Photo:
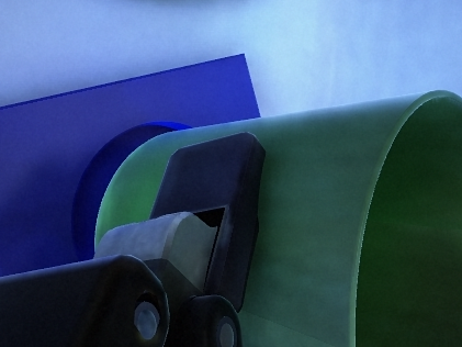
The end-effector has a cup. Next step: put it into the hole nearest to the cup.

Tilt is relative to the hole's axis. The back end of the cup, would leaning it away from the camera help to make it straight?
No
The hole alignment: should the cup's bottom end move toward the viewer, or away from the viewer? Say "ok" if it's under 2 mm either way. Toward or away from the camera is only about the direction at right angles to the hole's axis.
Away
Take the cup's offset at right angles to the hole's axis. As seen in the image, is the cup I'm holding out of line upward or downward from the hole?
downward
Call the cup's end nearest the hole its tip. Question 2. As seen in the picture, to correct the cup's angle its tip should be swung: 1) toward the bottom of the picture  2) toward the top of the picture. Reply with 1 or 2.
1
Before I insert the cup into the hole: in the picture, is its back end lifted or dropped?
Dropped
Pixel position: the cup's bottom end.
(171, 225)
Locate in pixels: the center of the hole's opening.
(164, 213)
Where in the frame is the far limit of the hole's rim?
(243, 224)
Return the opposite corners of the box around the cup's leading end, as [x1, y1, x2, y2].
[91, 132, 234, 324]
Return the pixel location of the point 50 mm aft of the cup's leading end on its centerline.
(310, 252)
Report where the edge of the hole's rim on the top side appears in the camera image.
(180, 122)
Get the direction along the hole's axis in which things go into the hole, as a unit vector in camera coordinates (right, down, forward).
[-0.52, 0.14, 0.84]
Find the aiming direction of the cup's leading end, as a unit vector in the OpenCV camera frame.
[-0.75, 0.03, 0.66]
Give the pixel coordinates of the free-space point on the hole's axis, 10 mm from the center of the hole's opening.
(177, 214)
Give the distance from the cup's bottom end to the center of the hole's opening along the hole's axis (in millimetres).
17 mm
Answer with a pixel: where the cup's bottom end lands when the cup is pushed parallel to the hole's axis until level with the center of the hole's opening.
(150, 222)
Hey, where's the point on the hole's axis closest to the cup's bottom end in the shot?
(187, 216)
